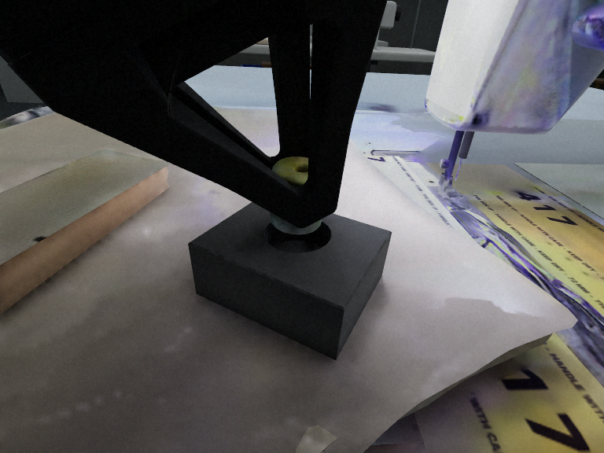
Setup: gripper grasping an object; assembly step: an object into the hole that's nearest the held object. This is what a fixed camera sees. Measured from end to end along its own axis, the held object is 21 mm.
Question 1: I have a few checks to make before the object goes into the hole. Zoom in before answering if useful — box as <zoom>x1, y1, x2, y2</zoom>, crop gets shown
<zoom>230, 140, 370, 280</zoom>
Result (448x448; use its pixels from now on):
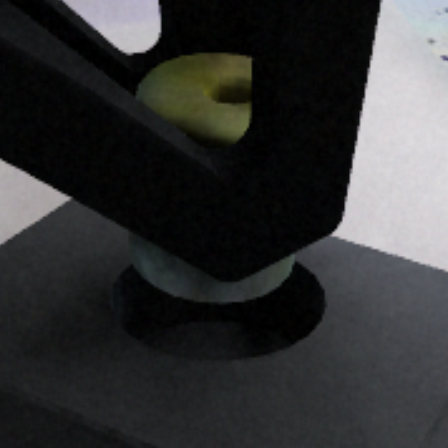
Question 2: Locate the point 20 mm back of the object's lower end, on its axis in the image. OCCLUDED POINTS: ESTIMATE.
[233, 98]
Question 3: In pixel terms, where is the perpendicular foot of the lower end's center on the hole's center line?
[220, 256]
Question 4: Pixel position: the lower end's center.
[211, 250]
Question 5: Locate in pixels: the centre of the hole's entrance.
[218, 295]
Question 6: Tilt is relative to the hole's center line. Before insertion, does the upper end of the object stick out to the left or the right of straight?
right
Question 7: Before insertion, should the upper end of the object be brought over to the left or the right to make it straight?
left
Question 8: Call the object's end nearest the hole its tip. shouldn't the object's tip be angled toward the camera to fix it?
yes
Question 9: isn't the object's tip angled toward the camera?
no
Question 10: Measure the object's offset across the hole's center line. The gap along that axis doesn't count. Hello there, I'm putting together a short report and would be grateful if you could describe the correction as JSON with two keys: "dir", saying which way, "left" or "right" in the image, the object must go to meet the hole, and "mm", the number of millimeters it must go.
{"dir": "right", "mm": 1.1}
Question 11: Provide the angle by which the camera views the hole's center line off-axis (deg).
57 degrees
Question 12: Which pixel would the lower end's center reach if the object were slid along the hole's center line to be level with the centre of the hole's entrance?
[209, 290]
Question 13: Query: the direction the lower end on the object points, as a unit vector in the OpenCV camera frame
[-0.13, 0.79, 0.59]
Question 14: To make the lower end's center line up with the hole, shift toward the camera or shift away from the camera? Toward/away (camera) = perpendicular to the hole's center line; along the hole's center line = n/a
Toward
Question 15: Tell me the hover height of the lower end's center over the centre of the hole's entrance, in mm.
5.5 mm
